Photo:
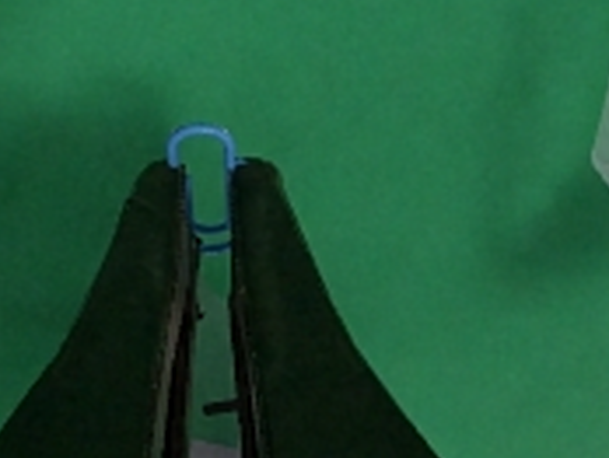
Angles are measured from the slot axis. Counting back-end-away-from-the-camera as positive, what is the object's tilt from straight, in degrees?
-19 degrees
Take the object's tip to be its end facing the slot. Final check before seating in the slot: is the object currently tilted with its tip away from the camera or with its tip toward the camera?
It is tilted with its tip 19° away from the camera.
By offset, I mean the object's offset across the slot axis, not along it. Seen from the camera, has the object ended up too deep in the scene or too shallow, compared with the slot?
Too deep
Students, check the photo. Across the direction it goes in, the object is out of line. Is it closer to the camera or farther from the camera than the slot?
Farther
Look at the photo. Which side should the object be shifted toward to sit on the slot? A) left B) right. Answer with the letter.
B
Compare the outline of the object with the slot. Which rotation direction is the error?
Clockwise
